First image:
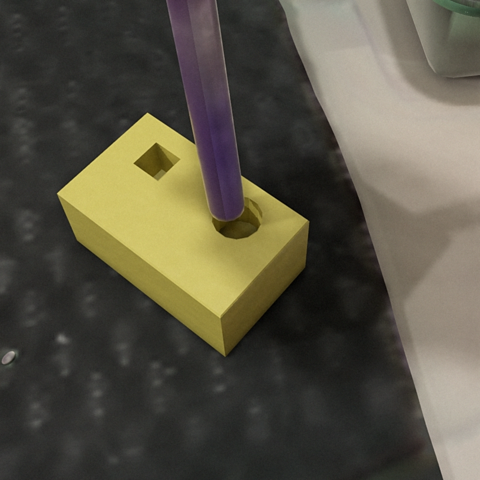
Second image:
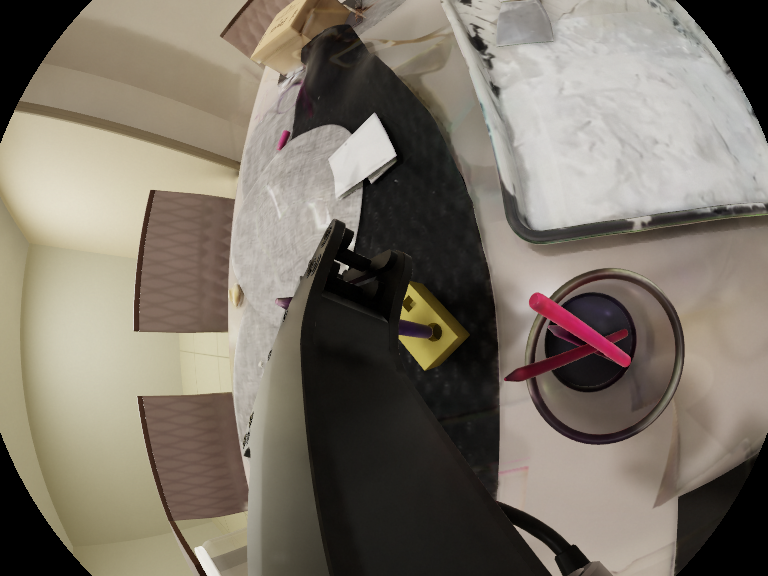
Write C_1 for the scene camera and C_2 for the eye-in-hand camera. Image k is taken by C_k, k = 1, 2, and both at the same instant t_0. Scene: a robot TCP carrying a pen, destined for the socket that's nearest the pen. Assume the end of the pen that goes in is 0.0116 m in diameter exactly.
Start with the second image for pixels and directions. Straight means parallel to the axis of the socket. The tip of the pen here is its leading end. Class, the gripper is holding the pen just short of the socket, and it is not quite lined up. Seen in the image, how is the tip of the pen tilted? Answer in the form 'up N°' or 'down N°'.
down 8°
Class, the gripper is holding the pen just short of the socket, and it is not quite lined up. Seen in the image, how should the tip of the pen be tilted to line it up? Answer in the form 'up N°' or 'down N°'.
up 8°
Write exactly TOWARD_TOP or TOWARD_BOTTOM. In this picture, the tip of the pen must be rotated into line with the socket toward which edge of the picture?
TOWARD_TOP
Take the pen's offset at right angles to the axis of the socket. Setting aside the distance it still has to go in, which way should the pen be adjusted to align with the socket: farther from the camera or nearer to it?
Nearer
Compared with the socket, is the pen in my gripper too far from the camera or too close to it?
It's too far from the camera.
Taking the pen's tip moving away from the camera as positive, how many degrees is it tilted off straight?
-2°
